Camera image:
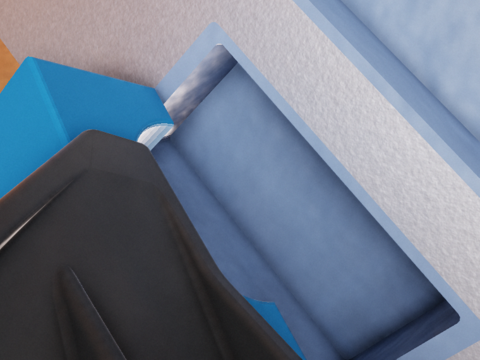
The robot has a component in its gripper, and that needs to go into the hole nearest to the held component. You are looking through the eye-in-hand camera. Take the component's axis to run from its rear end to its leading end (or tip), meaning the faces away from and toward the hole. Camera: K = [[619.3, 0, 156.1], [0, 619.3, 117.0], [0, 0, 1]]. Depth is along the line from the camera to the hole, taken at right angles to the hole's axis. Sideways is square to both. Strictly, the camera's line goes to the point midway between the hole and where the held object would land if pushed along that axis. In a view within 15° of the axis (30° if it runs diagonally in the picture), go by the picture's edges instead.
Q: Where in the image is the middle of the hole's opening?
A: (267, 223)
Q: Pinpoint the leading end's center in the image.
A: (170, 253)
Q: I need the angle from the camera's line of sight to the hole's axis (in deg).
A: 29.7 deg
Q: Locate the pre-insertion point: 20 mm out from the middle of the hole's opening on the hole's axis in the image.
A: (215, 257)
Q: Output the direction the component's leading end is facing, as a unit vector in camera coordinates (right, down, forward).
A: [0.69, 0.14, 0.71]
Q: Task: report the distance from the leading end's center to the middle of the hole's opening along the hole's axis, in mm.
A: 10.7 mm
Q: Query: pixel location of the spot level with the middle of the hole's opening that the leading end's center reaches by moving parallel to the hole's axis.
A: (198, 236)
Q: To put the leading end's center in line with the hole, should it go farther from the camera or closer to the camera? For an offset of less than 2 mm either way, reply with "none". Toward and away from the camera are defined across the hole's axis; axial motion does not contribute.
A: Closer
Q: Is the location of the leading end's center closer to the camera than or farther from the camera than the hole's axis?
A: Farther
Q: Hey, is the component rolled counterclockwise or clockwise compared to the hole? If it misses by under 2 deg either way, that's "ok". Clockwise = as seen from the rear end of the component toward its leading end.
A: ok
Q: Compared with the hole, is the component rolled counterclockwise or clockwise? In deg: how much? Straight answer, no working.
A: Counterclockwise, 0.9 deg
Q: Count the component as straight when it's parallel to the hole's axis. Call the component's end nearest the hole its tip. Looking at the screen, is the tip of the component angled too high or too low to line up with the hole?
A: Too low
